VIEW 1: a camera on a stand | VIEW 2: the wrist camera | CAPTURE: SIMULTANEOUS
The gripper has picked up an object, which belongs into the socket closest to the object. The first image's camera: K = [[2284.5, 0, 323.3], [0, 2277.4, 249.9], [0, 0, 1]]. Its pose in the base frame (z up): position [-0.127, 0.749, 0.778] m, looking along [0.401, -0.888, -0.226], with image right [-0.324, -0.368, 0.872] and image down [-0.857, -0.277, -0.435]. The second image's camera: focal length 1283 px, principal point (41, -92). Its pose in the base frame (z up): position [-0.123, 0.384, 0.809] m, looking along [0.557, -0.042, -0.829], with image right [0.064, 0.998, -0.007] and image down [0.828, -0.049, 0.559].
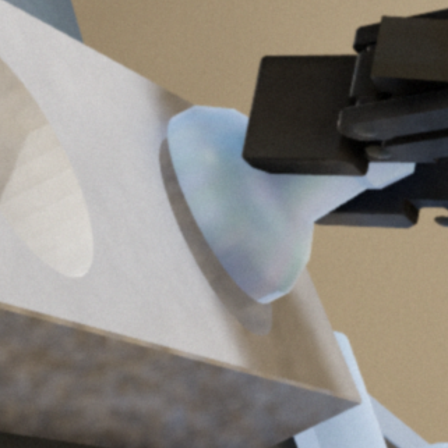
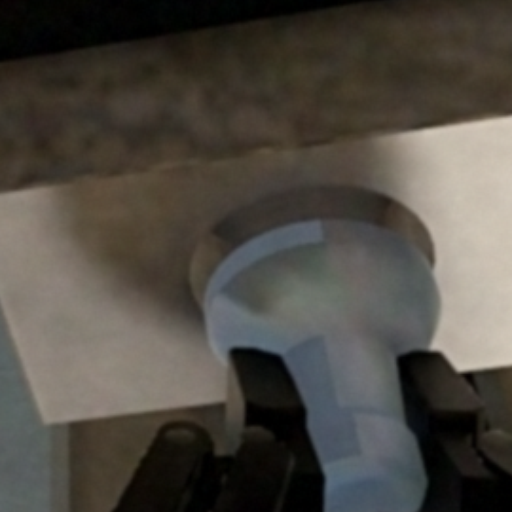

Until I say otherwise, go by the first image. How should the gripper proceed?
Shift the object 3.7 mm toward the bottom of the picture and 0.8 mm to the near side. Then slide it straight in.
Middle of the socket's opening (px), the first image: (217, 236)
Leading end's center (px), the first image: (221, 209)
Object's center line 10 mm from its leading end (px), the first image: (273, 183)
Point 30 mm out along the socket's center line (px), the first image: (373, 157)
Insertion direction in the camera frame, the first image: [-0.87, 0.43, 0.23]
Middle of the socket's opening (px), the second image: (311, 270)
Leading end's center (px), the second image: (319, 299)
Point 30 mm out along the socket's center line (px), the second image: (349, 447)
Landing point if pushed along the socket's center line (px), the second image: (316, 285)
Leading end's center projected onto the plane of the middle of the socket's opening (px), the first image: (208, 216)
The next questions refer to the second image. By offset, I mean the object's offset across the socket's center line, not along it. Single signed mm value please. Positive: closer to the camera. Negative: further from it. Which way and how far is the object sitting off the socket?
-3.8
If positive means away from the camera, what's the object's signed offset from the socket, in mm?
+3.8 mm
